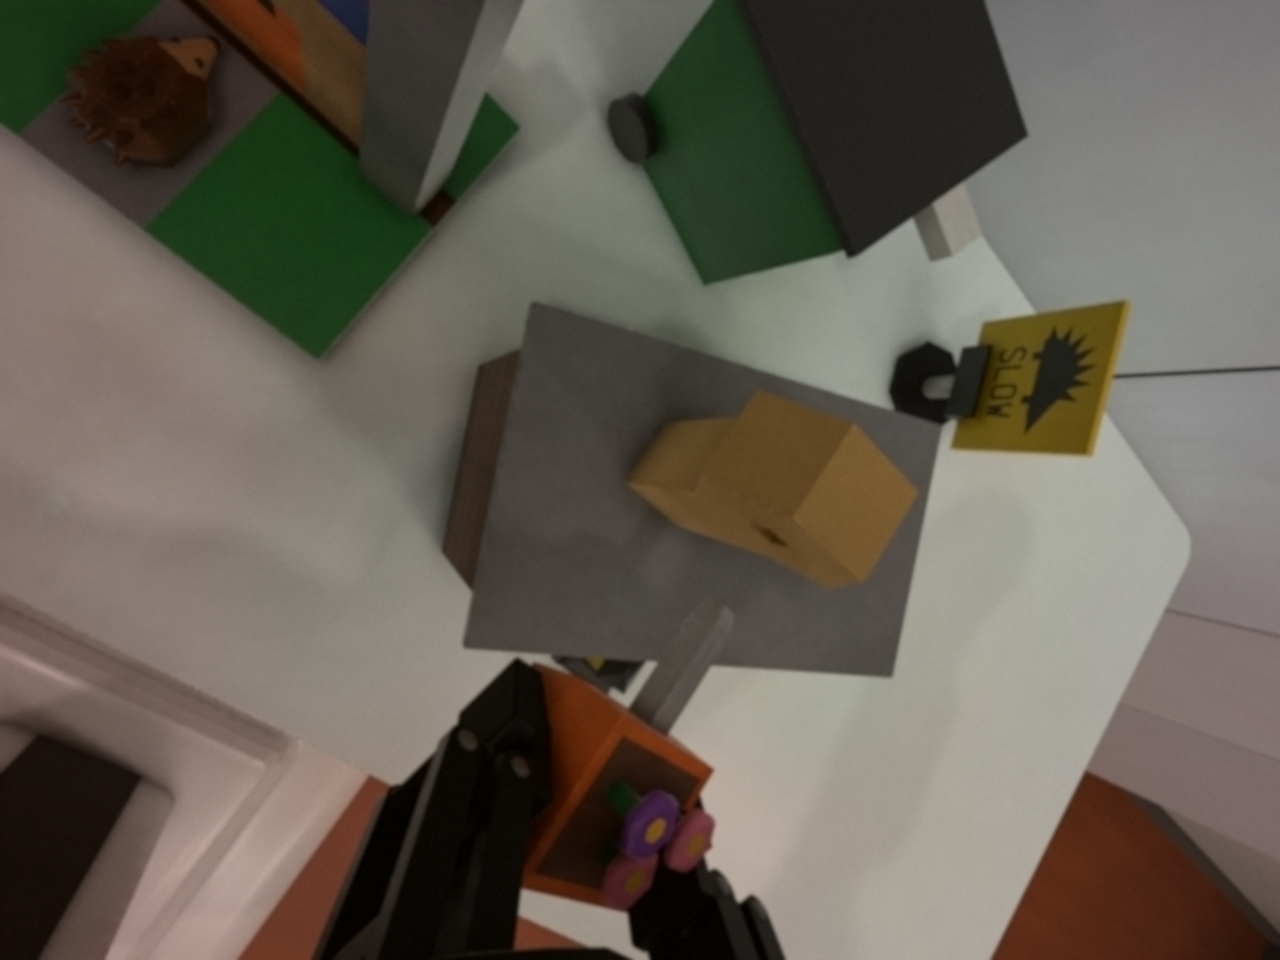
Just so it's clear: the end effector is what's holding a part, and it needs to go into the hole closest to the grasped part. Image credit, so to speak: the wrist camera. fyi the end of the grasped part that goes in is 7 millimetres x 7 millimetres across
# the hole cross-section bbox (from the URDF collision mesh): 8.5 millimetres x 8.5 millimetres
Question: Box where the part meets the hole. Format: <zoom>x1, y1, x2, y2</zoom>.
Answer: <zoom>610, 410, 900, 700</zoom>
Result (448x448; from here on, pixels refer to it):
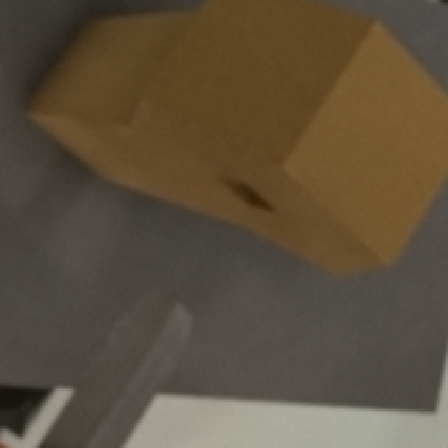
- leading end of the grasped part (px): (174, 301)
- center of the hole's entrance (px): (245, 193)
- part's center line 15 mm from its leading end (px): (112, 396)
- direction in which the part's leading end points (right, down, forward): [0.57, -0.79, 0.22]
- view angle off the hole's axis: 77 degrees
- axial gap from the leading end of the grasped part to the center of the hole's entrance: 22 mm
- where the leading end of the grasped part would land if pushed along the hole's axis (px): (260, 169)
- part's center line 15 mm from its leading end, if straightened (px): (112, 396)
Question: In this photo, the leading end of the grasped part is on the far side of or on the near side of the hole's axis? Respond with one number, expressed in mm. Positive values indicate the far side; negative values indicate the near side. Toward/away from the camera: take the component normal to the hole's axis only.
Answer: -17
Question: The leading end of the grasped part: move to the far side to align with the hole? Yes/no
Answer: yes
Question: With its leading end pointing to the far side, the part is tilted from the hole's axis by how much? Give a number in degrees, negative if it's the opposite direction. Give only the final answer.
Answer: 2
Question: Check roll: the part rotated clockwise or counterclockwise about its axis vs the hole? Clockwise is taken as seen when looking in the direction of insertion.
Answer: clockwise
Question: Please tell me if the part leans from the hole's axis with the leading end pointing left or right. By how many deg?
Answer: 0 degrees
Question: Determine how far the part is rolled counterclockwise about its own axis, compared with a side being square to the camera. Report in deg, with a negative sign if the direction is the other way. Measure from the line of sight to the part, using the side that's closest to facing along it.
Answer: 36
